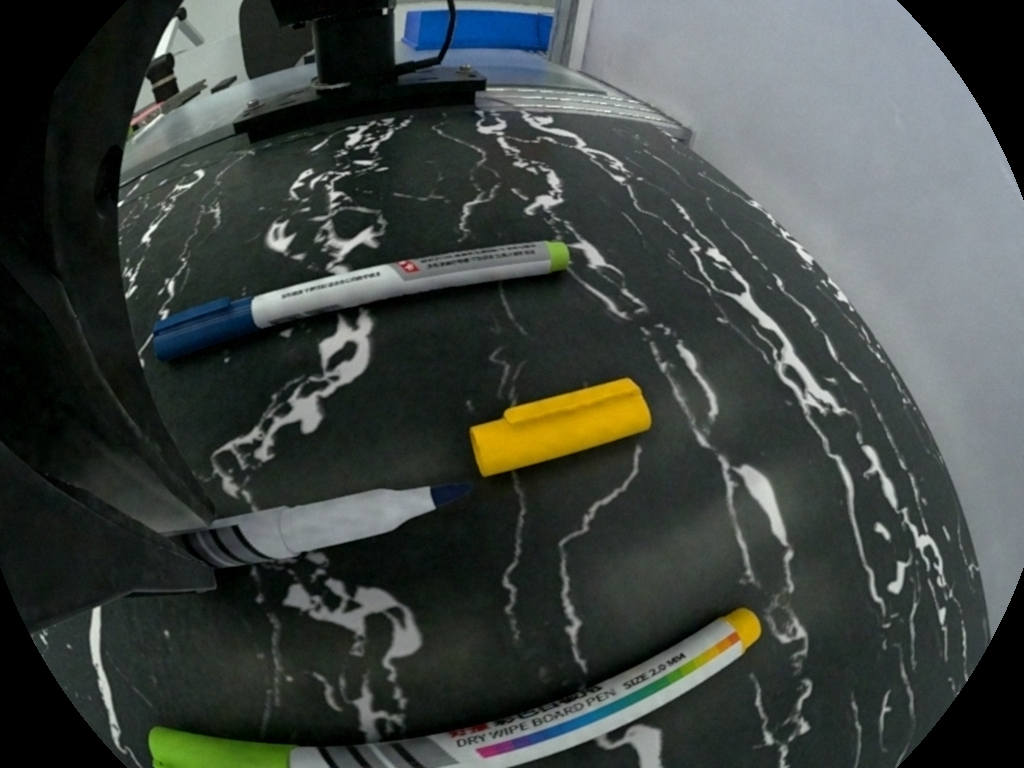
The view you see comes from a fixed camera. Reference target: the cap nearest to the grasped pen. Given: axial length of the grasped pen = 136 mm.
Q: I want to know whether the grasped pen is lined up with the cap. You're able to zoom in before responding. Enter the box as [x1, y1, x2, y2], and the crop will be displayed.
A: [350, 330, 650, 630]
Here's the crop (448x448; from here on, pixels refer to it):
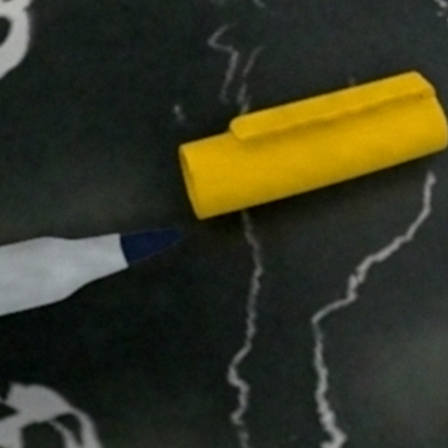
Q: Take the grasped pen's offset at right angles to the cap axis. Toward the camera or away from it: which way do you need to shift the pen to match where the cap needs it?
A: Away
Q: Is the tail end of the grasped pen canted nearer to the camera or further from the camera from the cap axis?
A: further
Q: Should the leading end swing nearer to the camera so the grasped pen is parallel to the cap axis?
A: no
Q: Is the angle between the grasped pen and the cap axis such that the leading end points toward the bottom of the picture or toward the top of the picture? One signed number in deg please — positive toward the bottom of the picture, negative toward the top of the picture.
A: -1
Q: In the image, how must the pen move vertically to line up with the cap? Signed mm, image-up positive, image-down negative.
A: +6.3 mm
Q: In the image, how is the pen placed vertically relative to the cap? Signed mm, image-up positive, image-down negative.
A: -6.3 mm
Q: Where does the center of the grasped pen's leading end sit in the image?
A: x=182, y=233
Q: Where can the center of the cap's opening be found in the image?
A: x=189, y=182
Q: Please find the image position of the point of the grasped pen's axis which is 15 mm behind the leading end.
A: x=65, y=265
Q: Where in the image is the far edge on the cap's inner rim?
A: x=186, y=184
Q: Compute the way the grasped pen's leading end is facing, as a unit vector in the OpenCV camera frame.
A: [0.95, -0.26, 0.17]
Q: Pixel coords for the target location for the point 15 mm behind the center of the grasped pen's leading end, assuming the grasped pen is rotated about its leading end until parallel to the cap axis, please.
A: x=62, y=263
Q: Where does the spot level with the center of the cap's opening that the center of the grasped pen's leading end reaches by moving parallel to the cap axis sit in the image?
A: x=211, y=225
